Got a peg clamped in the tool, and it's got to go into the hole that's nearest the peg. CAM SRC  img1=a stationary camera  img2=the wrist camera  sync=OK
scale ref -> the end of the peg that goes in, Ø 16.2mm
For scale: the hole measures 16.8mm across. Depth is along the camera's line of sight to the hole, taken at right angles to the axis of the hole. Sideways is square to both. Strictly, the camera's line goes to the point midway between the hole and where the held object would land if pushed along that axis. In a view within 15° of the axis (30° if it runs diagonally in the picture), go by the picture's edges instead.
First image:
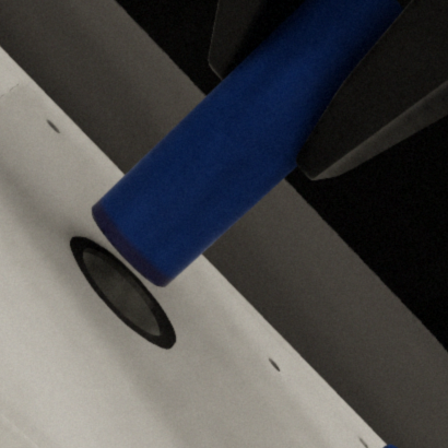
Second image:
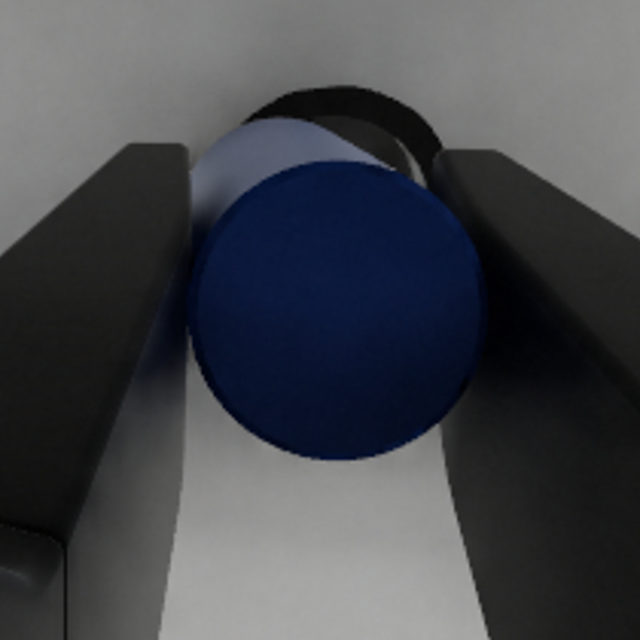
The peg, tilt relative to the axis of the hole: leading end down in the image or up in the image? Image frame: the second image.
Down

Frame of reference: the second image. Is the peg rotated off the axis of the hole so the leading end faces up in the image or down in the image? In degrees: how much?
Down, 5°

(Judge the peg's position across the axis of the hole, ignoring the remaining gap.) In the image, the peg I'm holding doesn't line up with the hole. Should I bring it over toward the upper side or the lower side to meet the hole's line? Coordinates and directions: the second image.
lower

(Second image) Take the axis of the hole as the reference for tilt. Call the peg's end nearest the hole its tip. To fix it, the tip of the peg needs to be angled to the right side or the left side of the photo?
It needs to be angled to the left side.

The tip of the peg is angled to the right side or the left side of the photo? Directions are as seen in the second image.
It is angled to the right side.

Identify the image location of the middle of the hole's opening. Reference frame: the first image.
[124, 291]

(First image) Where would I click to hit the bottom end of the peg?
[127, 248]

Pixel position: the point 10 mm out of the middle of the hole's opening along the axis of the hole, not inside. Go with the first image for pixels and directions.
[172, 247]

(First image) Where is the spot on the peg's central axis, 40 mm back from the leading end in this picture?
[331, 56]

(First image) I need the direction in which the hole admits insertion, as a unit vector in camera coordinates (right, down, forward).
[-0.72, 0.62, 0.30]

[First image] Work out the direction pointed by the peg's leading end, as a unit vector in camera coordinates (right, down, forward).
[-0.73, 0.65, 0.22]

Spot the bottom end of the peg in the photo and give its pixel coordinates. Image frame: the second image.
[279, 215]

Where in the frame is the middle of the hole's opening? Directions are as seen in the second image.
[331, 215]

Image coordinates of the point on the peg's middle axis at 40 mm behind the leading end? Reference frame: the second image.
[322, 281]

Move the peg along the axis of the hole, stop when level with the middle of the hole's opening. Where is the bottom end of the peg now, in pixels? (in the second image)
[274, 206]

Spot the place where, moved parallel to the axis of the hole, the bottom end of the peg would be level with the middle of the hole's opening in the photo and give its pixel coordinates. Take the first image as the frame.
[107, 267]
